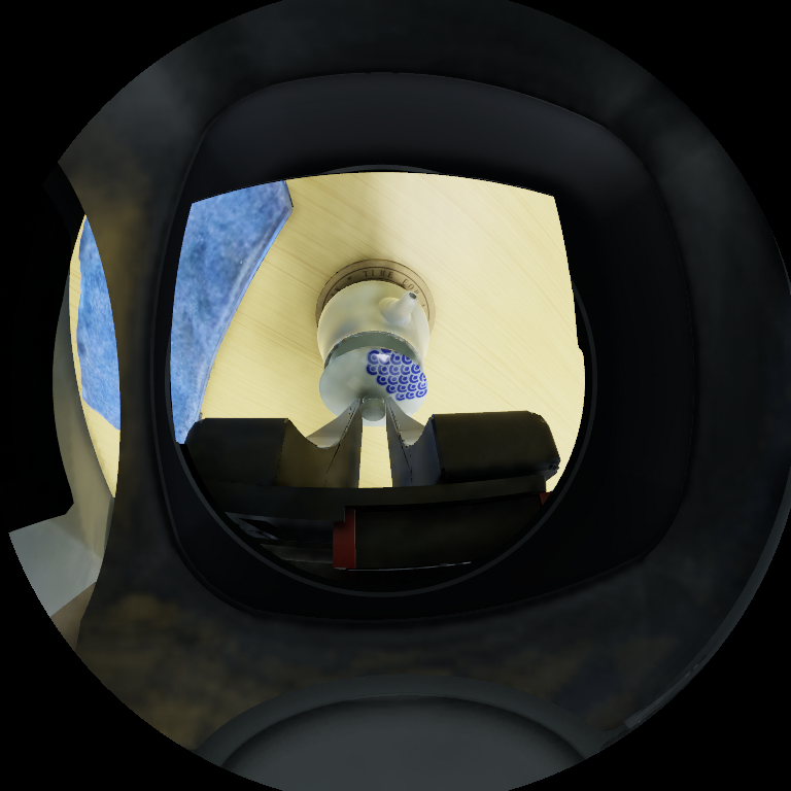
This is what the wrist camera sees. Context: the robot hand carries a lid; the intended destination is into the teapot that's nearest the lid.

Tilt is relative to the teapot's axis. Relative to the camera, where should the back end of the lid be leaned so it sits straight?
Toward the camera
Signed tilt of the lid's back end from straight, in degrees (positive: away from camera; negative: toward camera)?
+5°
